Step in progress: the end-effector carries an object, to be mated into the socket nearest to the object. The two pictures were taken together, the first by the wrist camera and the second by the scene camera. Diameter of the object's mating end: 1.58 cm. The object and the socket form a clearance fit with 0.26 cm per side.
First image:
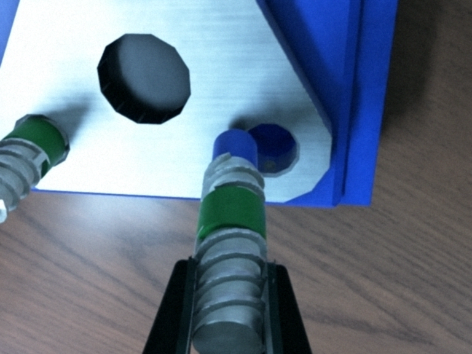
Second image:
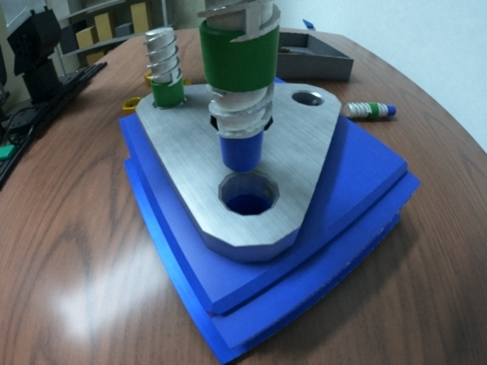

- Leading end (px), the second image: (241, 160)
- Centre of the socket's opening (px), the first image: (268, 150)
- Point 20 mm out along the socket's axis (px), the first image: (263, 177)
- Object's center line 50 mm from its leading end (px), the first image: (231, 236)
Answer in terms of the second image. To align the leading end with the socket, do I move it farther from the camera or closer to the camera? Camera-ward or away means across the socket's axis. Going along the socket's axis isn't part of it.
Closer
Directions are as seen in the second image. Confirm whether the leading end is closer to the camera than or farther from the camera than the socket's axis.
Farther
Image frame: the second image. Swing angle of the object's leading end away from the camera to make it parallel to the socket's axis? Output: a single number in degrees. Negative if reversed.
-8
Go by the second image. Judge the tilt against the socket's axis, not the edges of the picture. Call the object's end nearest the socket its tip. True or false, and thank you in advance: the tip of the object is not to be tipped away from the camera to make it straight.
True
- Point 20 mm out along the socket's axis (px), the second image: (250, 150)
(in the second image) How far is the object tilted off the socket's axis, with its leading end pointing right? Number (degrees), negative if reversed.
1
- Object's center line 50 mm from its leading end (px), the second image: (239, 38)
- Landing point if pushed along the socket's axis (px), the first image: (236, 138)
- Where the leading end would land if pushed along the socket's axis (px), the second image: (241, 167)
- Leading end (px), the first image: (235, 143)
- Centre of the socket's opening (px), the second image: (248, 190)
